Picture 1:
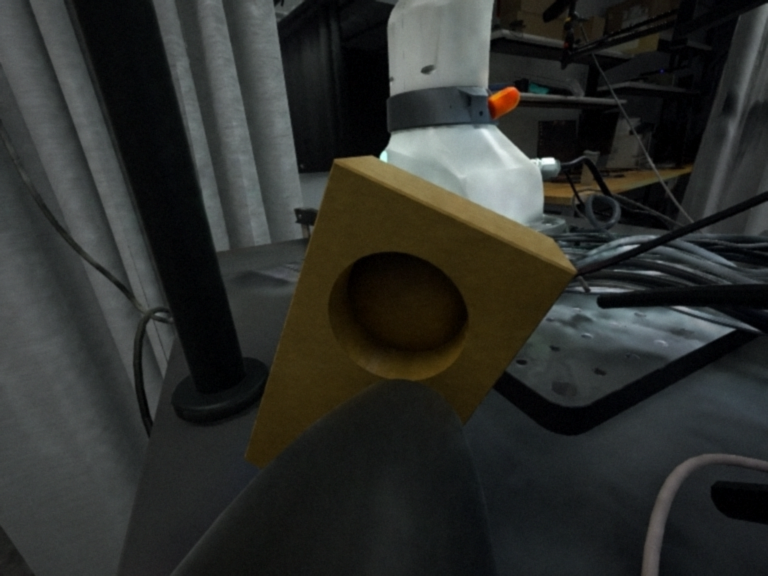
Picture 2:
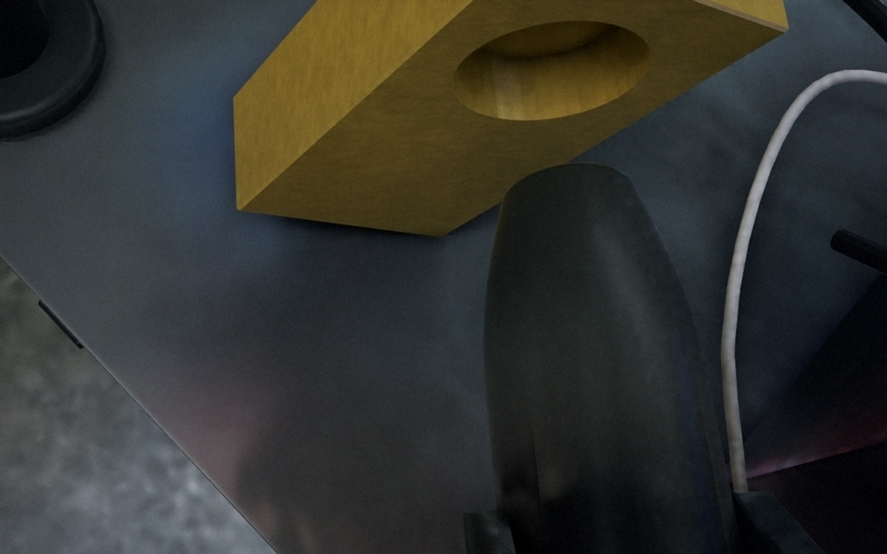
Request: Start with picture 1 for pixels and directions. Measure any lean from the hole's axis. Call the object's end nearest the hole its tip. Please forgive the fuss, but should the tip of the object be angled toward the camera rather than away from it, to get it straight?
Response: Yes

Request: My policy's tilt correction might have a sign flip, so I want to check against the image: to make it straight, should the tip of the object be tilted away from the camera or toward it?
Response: The tip should be tilted toward the camera.

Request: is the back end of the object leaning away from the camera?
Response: no

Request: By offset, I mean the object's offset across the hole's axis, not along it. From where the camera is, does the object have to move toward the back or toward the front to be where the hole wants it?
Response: front

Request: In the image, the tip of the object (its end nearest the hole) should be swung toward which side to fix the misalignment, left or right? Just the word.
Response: left

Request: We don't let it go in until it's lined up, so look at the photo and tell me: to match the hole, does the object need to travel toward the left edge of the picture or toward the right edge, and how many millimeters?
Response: Toward the left edge, 11.0 mm
